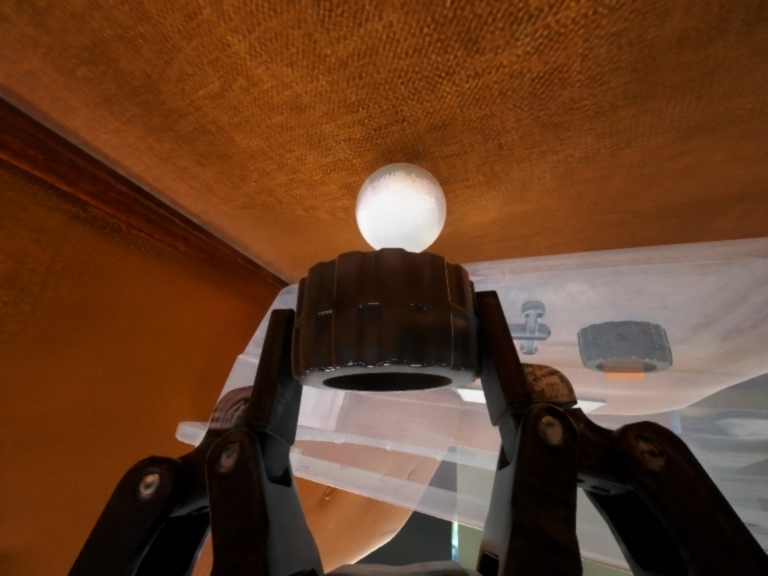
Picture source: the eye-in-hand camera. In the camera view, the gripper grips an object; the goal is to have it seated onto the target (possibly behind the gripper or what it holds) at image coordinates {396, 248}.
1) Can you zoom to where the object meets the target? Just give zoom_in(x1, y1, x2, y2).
zoom_in(220, 130, 520, 430)
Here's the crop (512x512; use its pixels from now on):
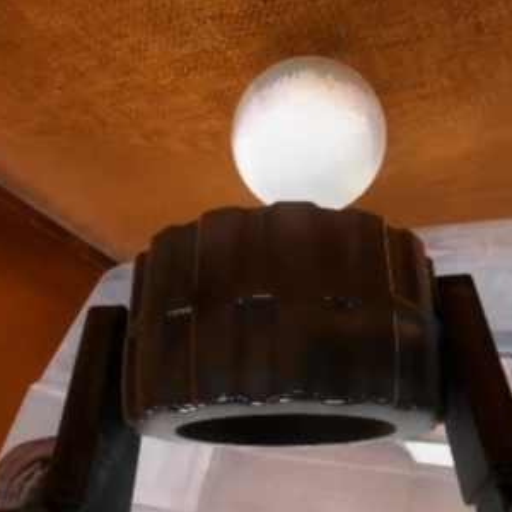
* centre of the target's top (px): (302, 202)
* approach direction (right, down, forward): [0.10, -0.90, 0.44]
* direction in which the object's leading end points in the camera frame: [-0.01, -0.90, 0.44]
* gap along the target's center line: 17.8 mm
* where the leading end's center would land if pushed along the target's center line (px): (290, 208)
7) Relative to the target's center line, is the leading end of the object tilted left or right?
left
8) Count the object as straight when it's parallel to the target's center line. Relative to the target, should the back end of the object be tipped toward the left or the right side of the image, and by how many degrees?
Toward the left side, 6 degrees
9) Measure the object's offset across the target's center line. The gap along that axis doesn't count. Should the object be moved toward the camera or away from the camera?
toward the camera
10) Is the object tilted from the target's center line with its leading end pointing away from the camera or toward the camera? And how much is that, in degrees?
0°
